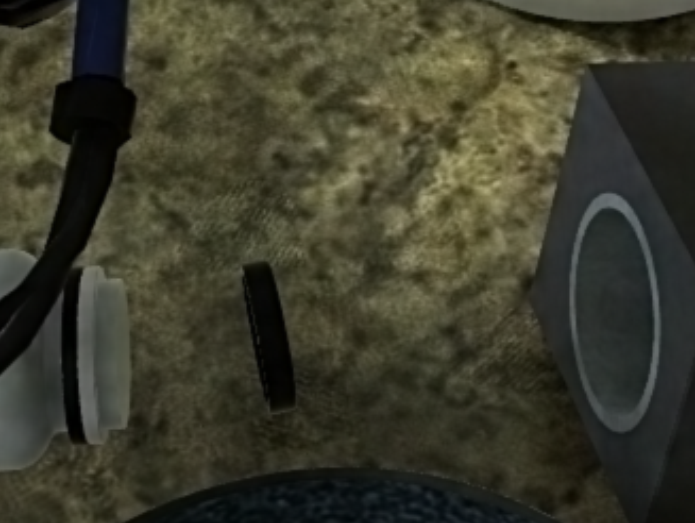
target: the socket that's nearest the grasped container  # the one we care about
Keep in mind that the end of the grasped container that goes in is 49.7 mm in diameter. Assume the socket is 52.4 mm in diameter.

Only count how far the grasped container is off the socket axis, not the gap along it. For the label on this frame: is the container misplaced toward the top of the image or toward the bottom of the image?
Bottom
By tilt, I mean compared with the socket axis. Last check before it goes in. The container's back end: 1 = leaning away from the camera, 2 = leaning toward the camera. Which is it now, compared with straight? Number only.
1
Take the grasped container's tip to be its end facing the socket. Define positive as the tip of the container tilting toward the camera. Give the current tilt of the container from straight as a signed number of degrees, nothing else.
16
